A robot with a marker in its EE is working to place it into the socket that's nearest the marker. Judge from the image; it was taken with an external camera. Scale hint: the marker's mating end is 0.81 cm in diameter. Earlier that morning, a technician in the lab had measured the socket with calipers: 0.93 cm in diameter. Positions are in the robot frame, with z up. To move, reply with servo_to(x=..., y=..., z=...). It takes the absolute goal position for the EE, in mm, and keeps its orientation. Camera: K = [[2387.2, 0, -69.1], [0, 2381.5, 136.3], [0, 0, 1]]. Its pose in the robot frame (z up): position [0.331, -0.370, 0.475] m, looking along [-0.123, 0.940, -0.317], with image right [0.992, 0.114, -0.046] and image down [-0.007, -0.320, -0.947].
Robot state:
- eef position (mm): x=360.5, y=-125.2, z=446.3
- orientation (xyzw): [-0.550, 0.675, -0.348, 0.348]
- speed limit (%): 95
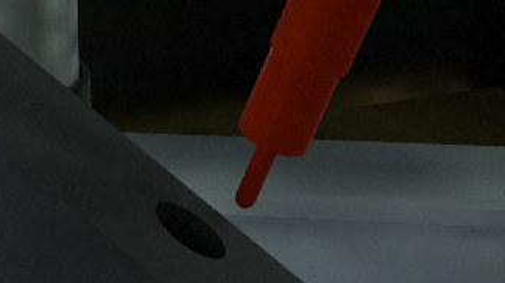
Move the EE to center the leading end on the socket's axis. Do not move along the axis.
servo_to(x=356.1, y=-133.9, z=448.5)

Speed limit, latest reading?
95%
